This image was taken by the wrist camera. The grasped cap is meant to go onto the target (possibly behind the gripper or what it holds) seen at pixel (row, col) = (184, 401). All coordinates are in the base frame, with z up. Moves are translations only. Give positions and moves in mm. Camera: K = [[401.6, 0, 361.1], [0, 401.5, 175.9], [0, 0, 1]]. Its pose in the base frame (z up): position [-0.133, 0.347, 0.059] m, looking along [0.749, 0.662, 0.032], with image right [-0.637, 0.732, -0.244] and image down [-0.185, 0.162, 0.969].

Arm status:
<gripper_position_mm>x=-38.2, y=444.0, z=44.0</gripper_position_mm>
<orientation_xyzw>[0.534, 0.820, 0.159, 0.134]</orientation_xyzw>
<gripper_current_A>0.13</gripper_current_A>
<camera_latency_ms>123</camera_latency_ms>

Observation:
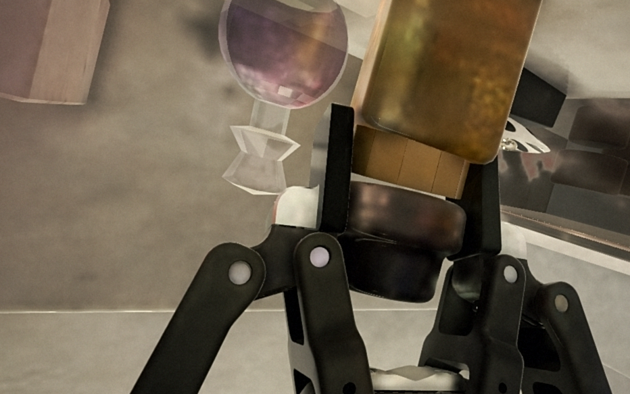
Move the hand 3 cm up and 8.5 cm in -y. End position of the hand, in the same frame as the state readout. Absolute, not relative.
x=-38.2, y=359.0, z=74.0
